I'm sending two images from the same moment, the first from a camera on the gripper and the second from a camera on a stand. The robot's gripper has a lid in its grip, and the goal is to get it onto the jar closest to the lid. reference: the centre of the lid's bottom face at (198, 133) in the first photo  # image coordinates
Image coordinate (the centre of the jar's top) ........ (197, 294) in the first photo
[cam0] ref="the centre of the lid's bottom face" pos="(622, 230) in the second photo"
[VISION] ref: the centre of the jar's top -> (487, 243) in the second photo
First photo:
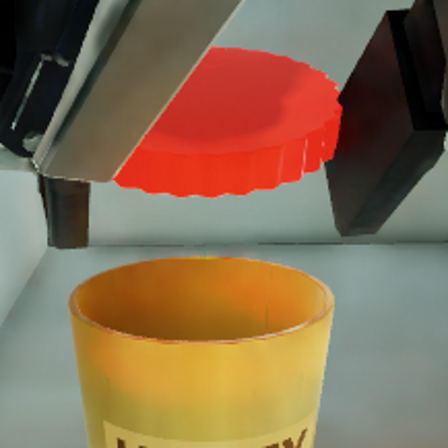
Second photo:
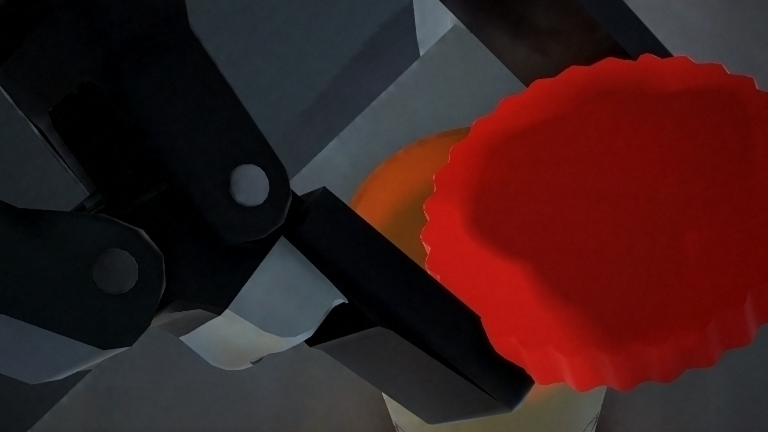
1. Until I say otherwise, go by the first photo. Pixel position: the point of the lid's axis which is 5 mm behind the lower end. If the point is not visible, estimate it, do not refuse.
(199, 108)
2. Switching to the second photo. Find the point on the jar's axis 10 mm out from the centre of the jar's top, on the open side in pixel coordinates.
(485, 205)
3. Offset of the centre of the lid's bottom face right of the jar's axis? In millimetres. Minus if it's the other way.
18.5
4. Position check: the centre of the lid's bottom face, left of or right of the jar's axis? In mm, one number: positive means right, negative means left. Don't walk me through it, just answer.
18.5
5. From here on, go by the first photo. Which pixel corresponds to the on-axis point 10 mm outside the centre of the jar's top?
(197, 238)
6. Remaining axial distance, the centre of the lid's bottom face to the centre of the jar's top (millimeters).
23.7 mm
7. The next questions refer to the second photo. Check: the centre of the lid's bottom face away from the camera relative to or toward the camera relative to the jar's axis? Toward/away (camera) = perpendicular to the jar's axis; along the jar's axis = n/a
Toward
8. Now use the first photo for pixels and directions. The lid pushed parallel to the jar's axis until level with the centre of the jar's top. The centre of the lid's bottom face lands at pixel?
(198, 255)
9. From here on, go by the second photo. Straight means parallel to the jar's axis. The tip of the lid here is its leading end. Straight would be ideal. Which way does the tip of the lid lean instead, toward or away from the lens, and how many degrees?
Toward the lens, 7°
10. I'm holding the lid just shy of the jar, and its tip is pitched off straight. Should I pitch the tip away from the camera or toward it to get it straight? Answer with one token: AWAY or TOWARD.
AWAY
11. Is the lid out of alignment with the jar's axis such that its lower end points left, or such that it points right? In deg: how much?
Right, 14 degrees
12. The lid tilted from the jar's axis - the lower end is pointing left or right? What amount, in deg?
Right, 14 degrees
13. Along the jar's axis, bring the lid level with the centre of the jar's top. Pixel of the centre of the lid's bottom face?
(614, 322)
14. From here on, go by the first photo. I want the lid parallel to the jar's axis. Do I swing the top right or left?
Left
